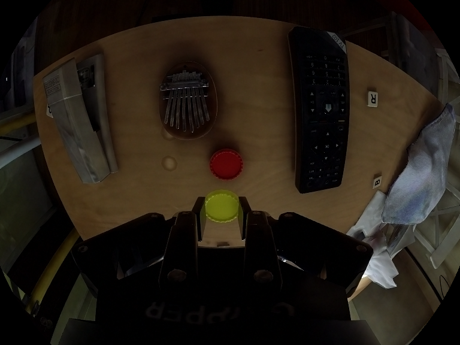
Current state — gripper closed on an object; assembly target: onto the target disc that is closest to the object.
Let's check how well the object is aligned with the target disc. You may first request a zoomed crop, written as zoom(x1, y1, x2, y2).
zoom(170, 120, 290, 240)
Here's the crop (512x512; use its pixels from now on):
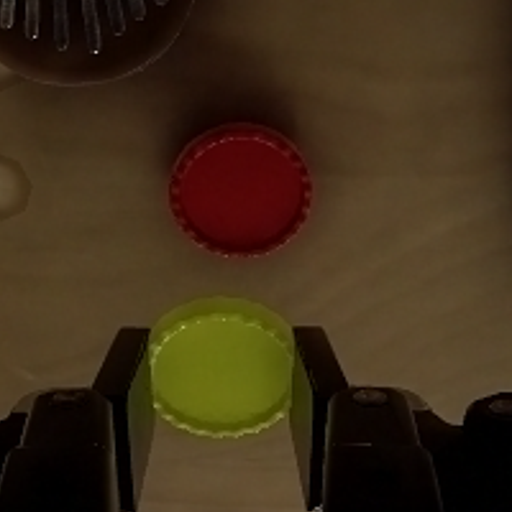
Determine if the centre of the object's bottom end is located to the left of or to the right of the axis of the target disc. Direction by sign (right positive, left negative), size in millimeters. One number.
-5
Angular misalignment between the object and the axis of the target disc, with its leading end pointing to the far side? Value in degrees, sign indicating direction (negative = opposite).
-1
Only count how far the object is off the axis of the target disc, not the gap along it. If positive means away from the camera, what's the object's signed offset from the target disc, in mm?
+21 mm
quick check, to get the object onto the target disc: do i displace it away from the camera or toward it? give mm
toward the camera, 21 mm
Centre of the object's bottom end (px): [222, 360]
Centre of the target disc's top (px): [241, 196]
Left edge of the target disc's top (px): [170, 197]
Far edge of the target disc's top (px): [242, 258]
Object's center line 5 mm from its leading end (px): [221, 376]
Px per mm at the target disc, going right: 4.5
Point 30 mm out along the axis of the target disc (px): [244, 262]
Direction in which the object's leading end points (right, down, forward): [-0.03, -0.46, 0.89]
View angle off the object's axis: 38 degrees
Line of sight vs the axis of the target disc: 24 degrees
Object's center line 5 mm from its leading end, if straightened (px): [221, 376]
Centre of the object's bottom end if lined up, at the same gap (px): [244, 269]
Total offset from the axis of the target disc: 22 mm
